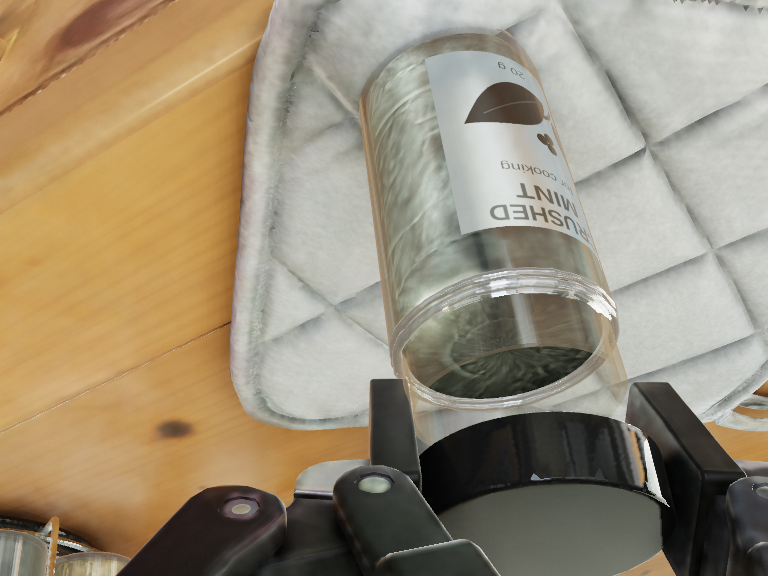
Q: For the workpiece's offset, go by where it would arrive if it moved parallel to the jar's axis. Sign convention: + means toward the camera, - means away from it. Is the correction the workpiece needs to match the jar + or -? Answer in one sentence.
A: The correction is +.
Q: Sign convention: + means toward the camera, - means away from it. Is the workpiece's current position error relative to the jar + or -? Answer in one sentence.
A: The error is -.
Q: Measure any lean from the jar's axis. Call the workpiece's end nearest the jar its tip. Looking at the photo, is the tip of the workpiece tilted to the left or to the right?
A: To the right.
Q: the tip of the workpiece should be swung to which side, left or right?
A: left
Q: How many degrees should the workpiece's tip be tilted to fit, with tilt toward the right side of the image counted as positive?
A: -3.9°
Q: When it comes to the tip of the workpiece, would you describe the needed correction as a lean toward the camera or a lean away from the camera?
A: Toward
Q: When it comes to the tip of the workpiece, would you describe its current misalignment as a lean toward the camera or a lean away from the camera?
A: Away
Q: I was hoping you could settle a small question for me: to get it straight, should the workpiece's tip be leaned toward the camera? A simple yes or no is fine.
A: Yes
